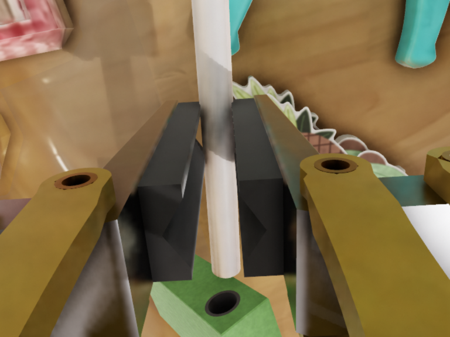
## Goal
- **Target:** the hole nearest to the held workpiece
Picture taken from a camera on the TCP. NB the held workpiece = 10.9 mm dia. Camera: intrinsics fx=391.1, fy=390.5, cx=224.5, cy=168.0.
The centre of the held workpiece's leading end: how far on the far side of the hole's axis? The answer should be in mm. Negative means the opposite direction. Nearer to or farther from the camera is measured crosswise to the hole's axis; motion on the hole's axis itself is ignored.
1.9
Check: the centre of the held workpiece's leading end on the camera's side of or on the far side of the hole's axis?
far side
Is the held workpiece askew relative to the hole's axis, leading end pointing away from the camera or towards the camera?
away
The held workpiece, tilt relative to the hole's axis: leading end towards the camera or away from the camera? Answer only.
away
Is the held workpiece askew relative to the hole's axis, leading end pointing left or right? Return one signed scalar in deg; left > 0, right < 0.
14
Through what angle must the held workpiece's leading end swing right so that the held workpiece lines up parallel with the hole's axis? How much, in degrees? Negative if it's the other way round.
14
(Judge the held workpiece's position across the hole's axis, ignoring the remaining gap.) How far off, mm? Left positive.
-5.9 mm
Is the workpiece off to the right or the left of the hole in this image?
The right
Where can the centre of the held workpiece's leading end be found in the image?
[226, 270]
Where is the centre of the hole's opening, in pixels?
[222, 302]
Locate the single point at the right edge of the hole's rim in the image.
[236, 296]
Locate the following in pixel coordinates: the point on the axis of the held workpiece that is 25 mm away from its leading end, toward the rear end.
[222, 212]
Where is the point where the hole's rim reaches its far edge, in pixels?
[219, 294]
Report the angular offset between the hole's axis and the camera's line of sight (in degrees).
54
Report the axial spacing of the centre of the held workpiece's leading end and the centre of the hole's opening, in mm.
11.6
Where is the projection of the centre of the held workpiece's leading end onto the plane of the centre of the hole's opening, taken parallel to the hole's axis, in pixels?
[235, 294]
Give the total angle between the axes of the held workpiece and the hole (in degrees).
15
